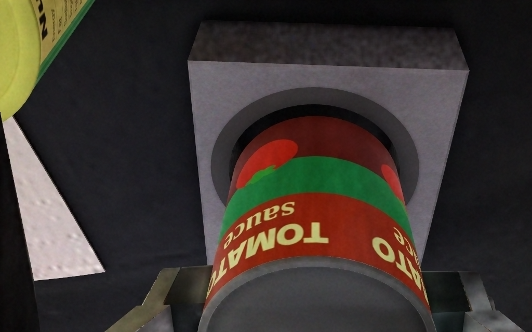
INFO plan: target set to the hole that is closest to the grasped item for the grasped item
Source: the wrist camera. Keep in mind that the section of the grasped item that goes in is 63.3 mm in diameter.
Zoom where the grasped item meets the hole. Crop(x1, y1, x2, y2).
crop(160, 0, 490, 330)
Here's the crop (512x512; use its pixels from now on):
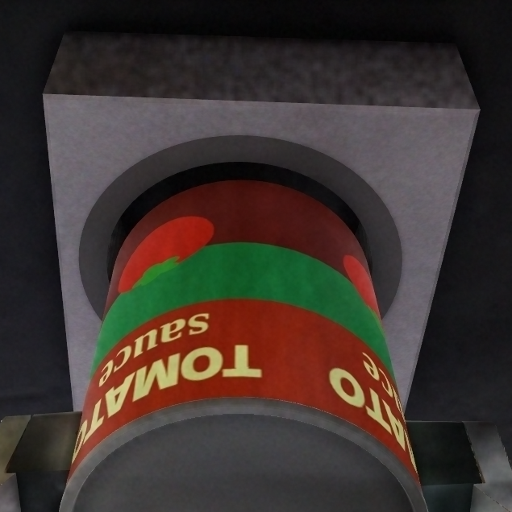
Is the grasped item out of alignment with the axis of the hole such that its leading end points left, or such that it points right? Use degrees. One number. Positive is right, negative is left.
-1
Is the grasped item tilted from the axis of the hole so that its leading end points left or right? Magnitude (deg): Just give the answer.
1° left
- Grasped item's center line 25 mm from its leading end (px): (240, 356)
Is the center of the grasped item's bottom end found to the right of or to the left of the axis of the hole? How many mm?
0.6 mm right
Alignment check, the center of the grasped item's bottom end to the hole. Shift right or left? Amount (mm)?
0.6 mm left
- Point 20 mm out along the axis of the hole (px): (236, 327)
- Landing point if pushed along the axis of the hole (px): (240, 272)
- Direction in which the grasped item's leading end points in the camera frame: [0.07, -0.51, 0.86]
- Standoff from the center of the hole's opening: 8.4 mm
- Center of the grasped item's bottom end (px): (239, 294)
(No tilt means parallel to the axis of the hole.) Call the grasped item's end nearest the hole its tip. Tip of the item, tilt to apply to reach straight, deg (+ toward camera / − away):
9°
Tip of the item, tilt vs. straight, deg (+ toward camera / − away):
-9°
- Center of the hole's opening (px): (237, 272)
